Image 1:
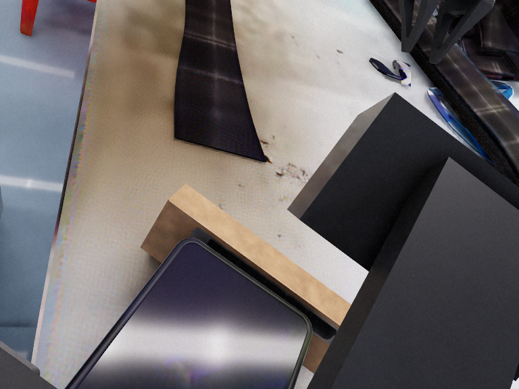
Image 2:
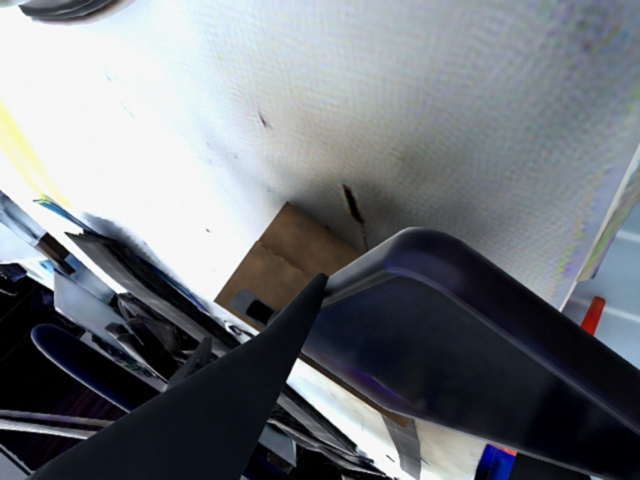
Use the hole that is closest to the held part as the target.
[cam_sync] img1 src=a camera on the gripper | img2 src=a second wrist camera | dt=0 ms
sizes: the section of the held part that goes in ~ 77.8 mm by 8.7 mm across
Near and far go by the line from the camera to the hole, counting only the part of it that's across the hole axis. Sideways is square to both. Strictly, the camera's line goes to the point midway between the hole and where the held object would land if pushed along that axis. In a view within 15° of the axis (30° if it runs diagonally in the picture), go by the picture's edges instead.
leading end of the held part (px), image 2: [330, 361]
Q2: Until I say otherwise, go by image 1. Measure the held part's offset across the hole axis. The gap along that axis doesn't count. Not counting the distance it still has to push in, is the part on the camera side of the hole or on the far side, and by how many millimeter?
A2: On the camera side, 2.7 mm.
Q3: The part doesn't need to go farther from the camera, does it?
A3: Yes, it does.
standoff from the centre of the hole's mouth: 2.9 mm
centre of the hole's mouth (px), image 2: [312, 347]
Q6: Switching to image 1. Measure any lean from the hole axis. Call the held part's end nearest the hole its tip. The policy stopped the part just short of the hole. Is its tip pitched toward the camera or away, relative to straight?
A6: Its tip is pitched toward the camera.
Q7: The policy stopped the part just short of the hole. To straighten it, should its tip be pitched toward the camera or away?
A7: Its tip should be pitched away from the camera.
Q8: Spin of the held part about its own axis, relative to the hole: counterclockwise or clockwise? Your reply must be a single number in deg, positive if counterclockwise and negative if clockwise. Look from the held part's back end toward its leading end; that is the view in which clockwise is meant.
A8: -0.8
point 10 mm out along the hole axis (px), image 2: [315, 351]
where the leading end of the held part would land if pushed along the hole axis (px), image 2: [329, 360]
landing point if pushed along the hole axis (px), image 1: [251, 276]
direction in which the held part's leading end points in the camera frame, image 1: [0.37, -0.58, 0.73]
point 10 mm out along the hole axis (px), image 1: [263, 303]
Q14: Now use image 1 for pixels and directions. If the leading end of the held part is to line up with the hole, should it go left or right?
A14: right
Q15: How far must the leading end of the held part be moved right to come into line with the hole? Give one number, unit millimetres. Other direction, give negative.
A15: 10.8
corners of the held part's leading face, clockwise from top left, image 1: [195, 234], [311, 317], [302, 323], [189, 243]
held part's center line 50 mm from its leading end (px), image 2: [364, 363]
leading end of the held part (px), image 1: [249, 280]
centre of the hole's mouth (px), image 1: [269, 290]
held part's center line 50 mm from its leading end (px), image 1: [201, 369]
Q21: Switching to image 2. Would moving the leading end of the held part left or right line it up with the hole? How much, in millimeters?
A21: left, 9.0 mm
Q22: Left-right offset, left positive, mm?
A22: -9.0 mm
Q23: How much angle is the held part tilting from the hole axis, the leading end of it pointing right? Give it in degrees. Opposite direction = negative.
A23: -5.6
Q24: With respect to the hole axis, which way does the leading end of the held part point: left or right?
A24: left
